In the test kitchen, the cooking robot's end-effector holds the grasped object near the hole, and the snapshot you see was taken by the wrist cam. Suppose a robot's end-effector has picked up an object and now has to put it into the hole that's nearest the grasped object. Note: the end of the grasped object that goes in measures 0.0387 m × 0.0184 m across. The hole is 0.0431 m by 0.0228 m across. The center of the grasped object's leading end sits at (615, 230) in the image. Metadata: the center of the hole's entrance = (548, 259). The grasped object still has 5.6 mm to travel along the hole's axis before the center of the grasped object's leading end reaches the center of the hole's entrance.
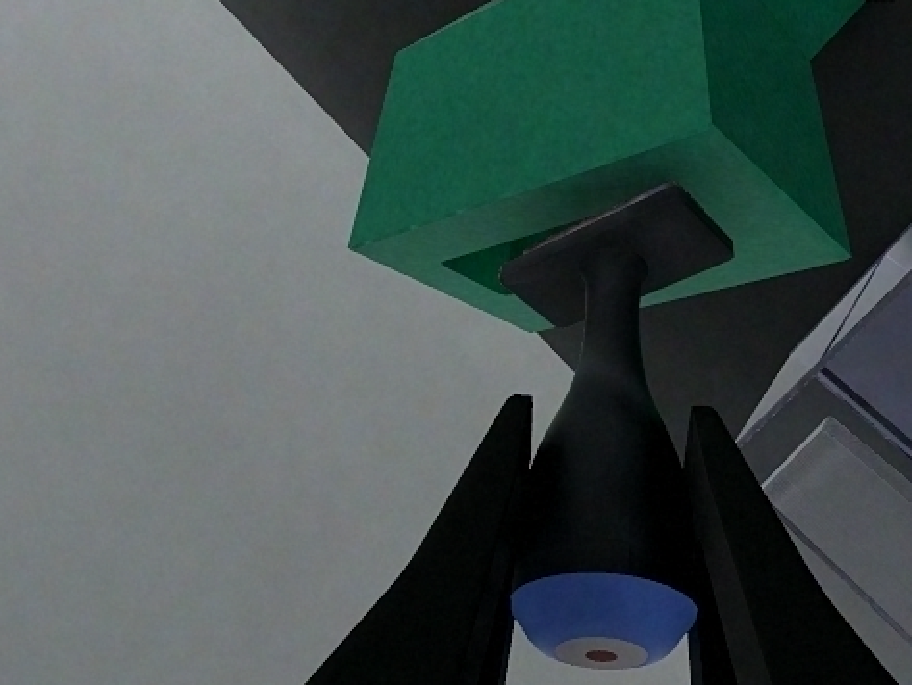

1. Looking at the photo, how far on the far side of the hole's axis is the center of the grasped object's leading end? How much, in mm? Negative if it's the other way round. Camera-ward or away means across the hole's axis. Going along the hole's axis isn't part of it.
-27
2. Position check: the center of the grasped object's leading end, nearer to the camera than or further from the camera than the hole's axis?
nearer
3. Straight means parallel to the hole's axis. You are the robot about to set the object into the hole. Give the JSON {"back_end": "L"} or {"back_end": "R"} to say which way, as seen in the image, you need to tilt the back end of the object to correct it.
{"back_end": "R"}
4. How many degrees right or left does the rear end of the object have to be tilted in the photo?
2° right.
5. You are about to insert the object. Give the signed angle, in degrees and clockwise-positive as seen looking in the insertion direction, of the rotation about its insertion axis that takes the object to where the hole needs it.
+3°
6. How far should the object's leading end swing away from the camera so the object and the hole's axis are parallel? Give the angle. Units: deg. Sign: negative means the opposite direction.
-14
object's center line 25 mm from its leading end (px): (610, 361)
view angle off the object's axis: 51°
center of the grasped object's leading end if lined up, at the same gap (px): (546, 285)
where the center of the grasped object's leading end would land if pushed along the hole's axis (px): (615, 201)
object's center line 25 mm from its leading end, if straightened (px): (614, 378)
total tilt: 14°
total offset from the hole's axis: 30 mm
